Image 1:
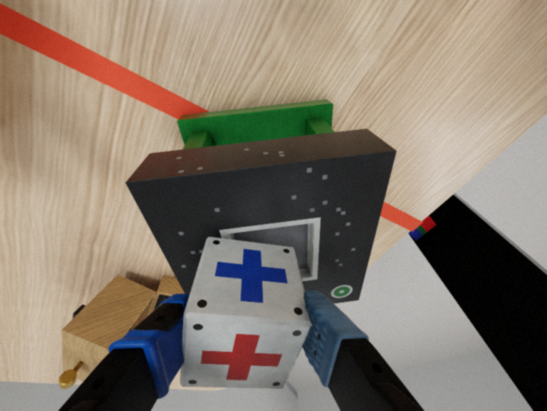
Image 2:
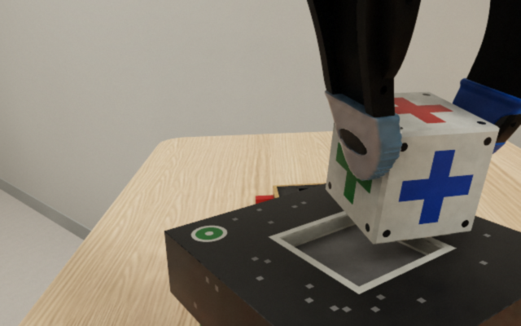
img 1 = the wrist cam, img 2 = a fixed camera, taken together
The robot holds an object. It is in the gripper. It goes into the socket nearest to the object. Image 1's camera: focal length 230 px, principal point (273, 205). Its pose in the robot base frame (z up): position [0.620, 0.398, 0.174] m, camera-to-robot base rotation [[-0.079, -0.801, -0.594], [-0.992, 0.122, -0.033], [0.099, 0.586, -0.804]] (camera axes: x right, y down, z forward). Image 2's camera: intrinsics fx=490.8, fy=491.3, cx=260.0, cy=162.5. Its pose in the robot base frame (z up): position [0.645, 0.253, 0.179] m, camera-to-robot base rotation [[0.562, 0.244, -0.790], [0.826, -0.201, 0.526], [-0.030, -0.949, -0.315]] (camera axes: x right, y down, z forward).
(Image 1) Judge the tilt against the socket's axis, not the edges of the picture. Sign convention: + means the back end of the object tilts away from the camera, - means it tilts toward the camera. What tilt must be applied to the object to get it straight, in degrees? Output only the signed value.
+8
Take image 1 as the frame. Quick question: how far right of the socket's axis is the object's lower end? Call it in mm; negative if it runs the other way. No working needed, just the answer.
-18.2
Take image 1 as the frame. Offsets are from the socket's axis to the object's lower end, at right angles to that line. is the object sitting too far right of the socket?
no
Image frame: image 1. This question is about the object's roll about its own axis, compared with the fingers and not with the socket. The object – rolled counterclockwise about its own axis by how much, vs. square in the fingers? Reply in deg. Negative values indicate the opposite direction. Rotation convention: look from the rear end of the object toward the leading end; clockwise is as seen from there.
-9
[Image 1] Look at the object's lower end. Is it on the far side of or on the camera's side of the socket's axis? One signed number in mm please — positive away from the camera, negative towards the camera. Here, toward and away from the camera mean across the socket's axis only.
-2.0
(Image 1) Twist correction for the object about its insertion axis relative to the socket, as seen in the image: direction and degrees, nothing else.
counterclockwise 17°
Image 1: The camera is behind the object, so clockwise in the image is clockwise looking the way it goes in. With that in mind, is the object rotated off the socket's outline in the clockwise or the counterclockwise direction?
It's rotated off in the clockwise direction.
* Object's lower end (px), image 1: (245, 273)
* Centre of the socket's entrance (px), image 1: (274, 257)
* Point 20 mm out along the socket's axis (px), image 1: (277, 284)
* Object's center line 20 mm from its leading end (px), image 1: (244, 301)
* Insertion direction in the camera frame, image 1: [-0.10, -0.59, 0.80]
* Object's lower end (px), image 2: (393, 210)
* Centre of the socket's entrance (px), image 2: (359, 242)
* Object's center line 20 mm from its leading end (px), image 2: (401, 170)
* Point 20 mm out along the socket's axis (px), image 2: (360, 200)
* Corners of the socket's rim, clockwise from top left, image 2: (280, 237), (359, 210), (442, 247), (358, 285)
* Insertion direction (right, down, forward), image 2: [0.03, 0.95, 0.31]
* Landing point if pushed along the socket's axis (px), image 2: (392, 233)
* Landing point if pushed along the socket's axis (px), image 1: (245, 258)
